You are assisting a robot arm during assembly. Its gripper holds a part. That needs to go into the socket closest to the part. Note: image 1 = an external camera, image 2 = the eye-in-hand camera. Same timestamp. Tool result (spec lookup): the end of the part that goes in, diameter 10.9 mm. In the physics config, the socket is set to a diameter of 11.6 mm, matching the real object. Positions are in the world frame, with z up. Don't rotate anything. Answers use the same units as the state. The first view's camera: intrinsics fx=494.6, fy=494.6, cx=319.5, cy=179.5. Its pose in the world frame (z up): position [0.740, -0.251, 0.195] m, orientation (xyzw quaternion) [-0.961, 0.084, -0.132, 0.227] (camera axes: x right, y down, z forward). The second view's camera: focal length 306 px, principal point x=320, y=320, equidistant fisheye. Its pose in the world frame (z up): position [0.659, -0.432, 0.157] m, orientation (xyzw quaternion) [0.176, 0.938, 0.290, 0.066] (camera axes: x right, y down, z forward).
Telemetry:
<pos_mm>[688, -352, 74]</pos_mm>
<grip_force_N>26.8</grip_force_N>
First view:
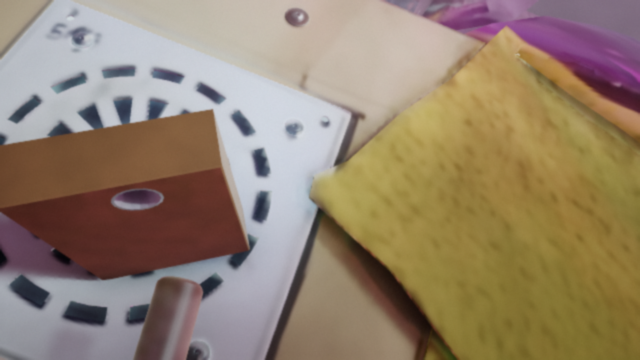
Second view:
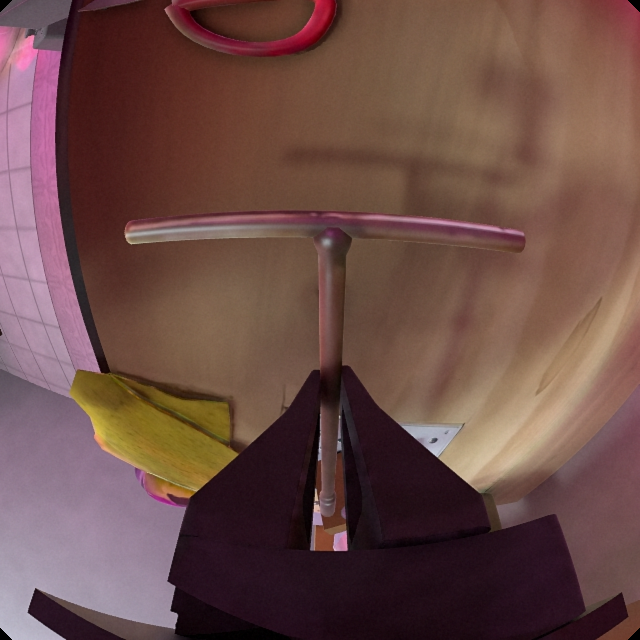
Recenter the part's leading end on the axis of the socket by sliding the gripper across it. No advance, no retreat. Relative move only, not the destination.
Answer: [-9, 0, -6]
